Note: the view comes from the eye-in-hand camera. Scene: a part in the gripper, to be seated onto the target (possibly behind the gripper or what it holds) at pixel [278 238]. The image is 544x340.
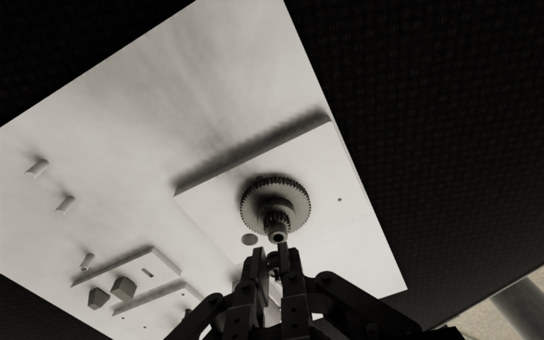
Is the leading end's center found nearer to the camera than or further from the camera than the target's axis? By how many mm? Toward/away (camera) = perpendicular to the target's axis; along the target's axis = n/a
Further, 6 mm
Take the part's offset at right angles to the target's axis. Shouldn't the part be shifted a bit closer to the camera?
Yes
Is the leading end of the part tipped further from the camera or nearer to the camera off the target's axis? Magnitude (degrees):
Nearer, 2 degrees
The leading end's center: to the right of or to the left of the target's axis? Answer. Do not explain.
Left
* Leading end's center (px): (275, 256)
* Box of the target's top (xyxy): [268, 231, 287, 244]
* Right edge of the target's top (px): (287, 237)
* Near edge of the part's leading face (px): (274, 250)
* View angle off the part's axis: 52 degrees
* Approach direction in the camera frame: [-0.05, -0.55, 0.84]
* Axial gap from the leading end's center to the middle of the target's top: 13 mm
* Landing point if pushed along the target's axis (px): (274, 243)
